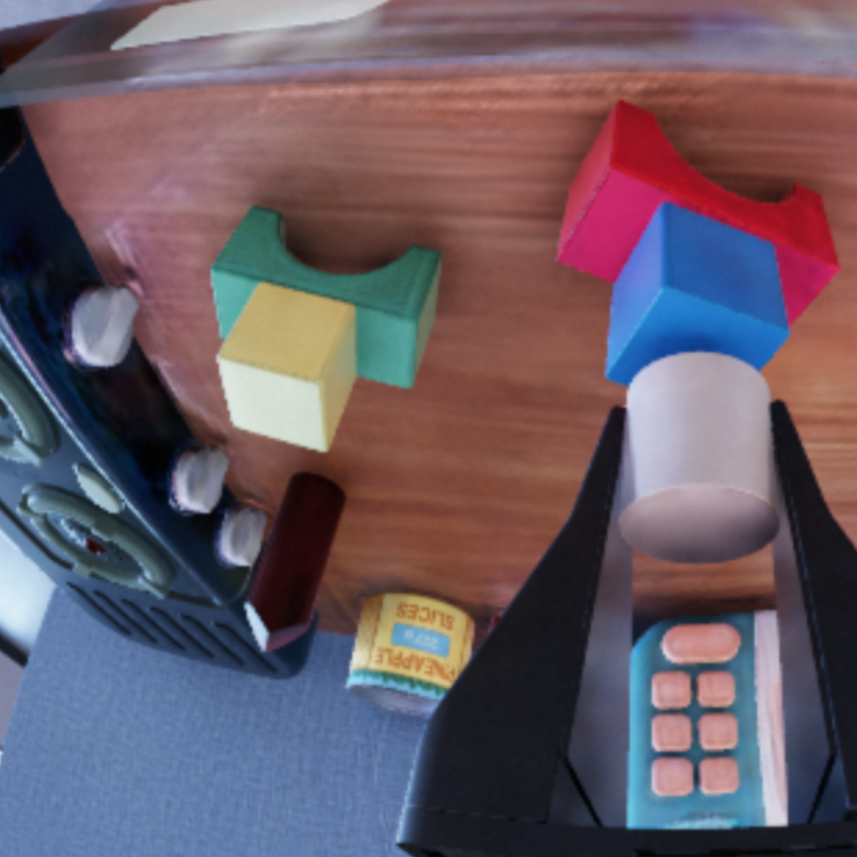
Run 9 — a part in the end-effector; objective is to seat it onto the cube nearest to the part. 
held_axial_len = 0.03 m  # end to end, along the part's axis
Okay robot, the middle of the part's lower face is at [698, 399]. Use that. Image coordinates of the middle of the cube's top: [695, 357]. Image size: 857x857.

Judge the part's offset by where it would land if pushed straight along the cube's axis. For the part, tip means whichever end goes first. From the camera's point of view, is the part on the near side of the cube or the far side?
The far side.
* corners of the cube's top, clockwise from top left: [663, 284], [794, 332], [722, 417], [602, 379]
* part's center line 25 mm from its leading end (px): [699, 505]
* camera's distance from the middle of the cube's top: 15.5 cm
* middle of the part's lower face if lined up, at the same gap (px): [696, 388]
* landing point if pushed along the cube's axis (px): [697, 367]
